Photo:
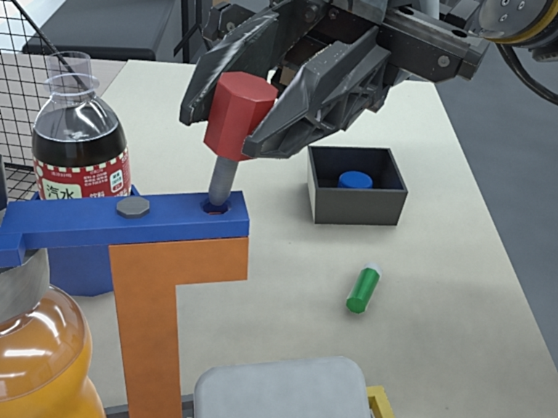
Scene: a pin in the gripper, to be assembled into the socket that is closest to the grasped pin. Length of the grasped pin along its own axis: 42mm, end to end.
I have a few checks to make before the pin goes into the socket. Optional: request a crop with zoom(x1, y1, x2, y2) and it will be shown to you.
zoom(120, 100, 260, 240)
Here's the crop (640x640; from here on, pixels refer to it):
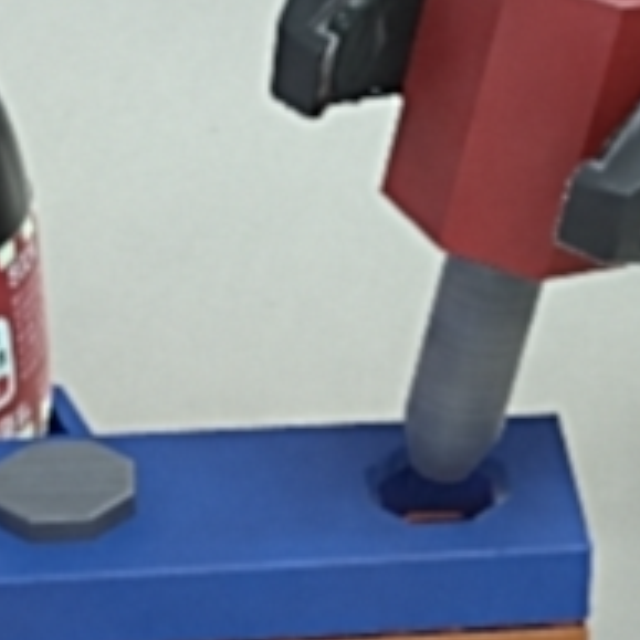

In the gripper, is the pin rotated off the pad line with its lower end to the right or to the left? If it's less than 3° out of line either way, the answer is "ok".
ok

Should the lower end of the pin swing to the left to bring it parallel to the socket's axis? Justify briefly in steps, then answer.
Lower end at (439, 467)
30 mm back along its center line: (541, 99)
If it were straight, that would be at (439, 79)
The difference has a component of 102.0 px to the right
At about 15.44 px/mm, that's 102.0 / 15.44 = 6.6 mm
Its upper end leans asin(6.6 / 30) = 13° that way, so its lower end points to the left
So: No

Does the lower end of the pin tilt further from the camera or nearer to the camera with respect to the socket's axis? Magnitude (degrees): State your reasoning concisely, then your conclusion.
If it were straight, the pin would be seen about 57° from end-on
It's seen about 56° from end-on
Its upper end leans 57 - 56 = 1° nearer to the camera, so its lower end points further from the camera
So: 1° further
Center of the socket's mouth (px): (437, 482)
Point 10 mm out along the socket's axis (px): (437, 362)
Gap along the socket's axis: 1.4 mm
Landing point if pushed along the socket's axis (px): (439, 483)
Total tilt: 13°
